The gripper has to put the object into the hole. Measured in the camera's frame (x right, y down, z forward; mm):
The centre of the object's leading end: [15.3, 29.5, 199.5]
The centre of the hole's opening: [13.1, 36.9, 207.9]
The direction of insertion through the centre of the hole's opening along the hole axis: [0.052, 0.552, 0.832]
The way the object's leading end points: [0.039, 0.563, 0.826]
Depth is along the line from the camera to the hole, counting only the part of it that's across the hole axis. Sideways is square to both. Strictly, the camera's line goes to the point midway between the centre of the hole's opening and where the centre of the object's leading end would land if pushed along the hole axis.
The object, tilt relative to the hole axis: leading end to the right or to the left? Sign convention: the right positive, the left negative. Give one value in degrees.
-1
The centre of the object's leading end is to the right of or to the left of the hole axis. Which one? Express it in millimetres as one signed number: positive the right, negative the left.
2.7
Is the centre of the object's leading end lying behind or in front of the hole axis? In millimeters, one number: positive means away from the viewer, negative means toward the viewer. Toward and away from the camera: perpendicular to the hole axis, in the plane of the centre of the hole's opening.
1.6
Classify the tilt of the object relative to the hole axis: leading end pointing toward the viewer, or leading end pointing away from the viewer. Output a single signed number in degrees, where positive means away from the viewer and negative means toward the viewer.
-1
